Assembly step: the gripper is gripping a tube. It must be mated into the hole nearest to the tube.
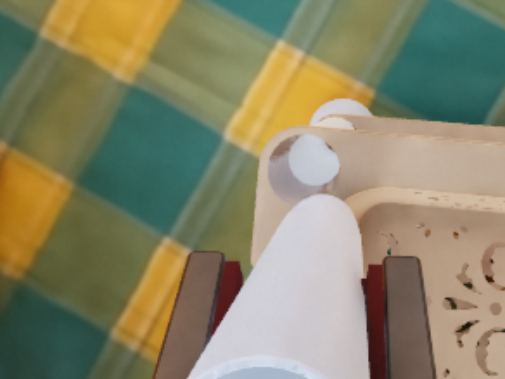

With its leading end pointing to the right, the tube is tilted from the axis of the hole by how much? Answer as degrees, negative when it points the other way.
-1.3

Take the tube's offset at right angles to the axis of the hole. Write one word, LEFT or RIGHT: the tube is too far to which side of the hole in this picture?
RIGHT

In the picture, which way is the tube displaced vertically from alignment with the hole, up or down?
Down

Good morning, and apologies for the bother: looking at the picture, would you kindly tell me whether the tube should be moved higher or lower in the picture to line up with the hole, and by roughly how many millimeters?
Higher, by 12 mm
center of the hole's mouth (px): [303, 171]
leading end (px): [322, 228]
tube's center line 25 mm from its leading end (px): [317, 250]
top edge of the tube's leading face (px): [322, 193]
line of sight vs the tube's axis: 9.4°
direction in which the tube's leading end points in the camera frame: [0.05, 0.08, 1.00]

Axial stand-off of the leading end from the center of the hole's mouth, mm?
Hard to tell when looking along the axis: probably 0 to 17 mm. A look from the side would settle it.
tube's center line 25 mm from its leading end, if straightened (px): [314, 250]
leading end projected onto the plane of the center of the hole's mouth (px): [323, 226]
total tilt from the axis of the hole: 1.4°
